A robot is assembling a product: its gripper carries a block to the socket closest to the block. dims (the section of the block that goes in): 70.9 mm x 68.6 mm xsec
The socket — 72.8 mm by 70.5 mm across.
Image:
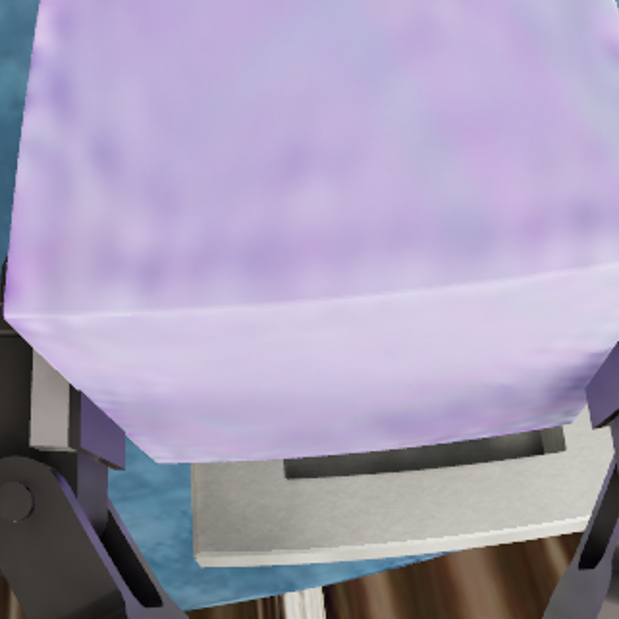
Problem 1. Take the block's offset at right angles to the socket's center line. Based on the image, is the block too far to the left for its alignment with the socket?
Yes
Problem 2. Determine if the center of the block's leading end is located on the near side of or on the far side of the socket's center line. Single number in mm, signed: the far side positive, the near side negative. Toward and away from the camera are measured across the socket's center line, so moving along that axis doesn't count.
-20.8
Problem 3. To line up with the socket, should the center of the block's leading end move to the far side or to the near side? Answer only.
Far side
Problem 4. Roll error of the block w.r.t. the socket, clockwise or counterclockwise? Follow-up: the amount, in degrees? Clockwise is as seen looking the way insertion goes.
0°
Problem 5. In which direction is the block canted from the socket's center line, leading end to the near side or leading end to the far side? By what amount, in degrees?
Far side, 3°
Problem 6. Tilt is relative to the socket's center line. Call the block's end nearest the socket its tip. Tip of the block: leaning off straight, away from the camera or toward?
Away
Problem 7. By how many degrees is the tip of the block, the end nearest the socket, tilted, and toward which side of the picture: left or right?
7° to the right
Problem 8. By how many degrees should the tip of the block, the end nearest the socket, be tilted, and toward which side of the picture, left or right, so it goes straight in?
7° to the left
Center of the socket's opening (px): (413, 342)
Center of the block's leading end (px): (348, 271)
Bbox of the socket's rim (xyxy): [269, 218, 567, 479]
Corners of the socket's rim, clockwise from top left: (269, 231), (521, 218), (567, 451), (284, 479)
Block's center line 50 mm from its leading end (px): (332, 128)
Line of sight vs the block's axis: 23°
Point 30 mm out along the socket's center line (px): (432, 302)
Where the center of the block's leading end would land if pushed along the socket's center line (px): (320, 388)
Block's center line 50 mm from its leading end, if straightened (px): (380, 127)
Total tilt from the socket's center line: 7°
